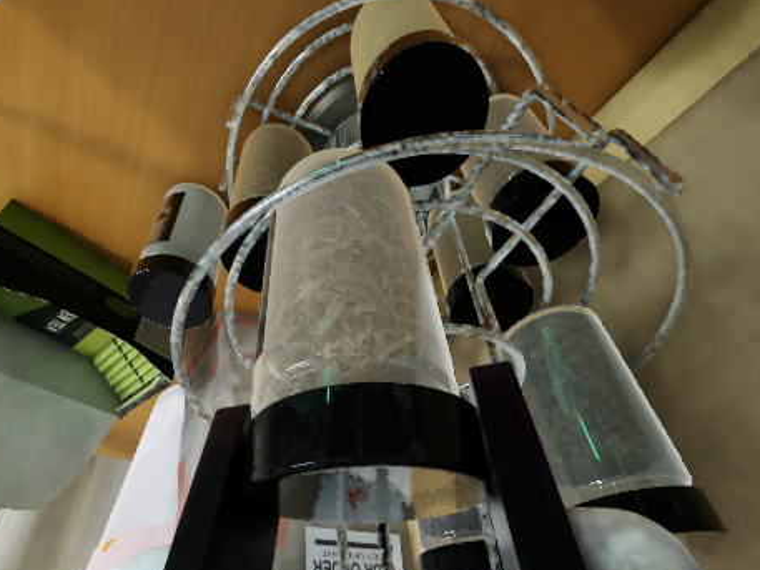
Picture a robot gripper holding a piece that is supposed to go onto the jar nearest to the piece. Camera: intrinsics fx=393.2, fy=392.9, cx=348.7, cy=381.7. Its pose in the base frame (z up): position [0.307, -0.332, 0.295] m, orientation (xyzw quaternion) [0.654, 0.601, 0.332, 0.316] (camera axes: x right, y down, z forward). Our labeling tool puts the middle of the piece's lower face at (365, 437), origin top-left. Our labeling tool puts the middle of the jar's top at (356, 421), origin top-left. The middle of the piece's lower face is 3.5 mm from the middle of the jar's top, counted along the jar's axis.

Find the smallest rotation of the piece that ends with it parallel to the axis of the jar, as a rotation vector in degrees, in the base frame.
[-2, -6, 0]

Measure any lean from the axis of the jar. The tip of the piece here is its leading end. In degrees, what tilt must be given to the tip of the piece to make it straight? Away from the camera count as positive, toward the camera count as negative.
+6°
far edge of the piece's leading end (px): (367, 470)
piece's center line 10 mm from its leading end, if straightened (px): (369, 485)
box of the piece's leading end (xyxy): [249, 380, 483, 470]
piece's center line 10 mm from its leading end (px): (367, 487)

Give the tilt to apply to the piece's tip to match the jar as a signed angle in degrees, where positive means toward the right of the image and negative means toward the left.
-2°

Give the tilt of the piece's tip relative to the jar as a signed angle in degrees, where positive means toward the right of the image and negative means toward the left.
+2°
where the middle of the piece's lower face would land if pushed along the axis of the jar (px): (364, 421)
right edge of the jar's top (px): (459, 413)

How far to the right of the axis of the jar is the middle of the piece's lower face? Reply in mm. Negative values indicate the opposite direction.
2

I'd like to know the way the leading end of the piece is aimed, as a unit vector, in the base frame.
[-0.10, 0.04, -0.99]
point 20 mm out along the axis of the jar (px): (363, 521)
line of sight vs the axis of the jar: 60 degrees
